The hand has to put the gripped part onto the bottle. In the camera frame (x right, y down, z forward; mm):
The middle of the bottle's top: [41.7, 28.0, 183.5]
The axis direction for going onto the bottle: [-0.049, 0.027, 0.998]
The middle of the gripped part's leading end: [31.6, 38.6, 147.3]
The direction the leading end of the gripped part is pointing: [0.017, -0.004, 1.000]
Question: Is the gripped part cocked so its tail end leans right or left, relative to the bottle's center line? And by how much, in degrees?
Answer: 4° left
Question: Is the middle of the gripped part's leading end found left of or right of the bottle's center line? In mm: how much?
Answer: 12 mm left
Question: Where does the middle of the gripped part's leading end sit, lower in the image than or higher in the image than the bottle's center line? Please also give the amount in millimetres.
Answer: 12 mm lower
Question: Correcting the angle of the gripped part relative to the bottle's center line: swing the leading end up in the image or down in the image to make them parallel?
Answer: Down
